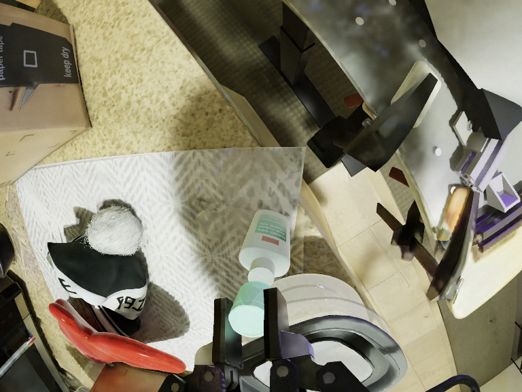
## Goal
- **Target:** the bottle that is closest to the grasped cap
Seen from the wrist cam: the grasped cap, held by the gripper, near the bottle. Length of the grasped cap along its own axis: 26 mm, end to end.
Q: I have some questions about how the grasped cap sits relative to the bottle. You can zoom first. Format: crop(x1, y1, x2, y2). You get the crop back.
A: crop(190, 240, 290, 340)
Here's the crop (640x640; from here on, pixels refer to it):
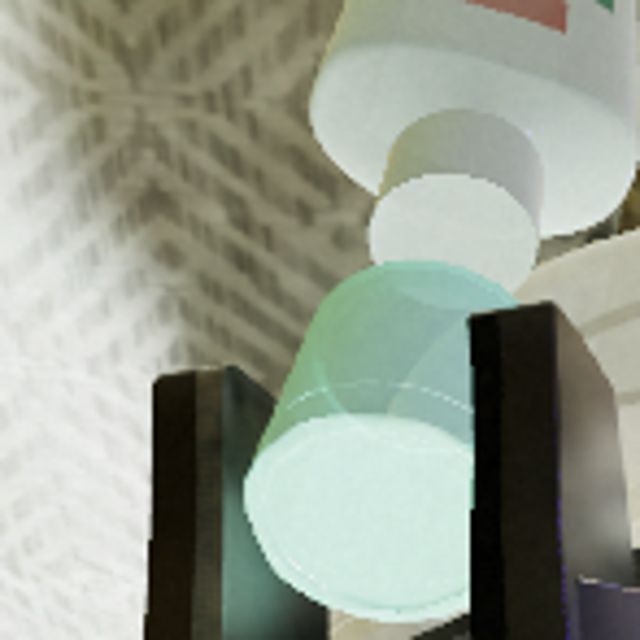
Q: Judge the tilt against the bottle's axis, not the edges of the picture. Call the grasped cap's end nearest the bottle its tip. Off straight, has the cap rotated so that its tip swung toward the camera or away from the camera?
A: Away from the camera
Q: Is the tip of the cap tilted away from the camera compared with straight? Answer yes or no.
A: yes
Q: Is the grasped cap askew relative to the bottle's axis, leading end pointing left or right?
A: Right
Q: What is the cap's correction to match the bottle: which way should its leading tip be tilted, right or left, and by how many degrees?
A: Left, 3 degrees
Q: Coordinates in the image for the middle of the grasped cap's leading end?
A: [426, 359]
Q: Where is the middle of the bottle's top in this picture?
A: [452, 243]
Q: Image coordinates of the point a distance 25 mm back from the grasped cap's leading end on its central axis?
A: [380, 521]
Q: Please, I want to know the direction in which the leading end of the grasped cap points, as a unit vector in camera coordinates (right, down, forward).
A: [0.13, -0.18, 0.98]
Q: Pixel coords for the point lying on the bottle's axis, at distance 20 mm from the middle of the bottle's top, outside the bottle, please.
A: [430, 364]
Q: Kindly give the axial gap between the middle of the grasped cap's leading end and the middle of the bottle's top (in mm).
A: 19.4 mm
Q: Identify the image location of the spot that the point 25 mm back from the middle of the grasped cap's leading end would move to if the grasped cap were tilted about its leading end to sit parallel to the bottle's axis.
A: [390, 546]
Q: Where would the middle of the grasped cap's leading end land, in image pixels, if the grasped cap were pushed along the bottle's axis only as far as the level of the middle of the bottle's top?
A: [448, 242]
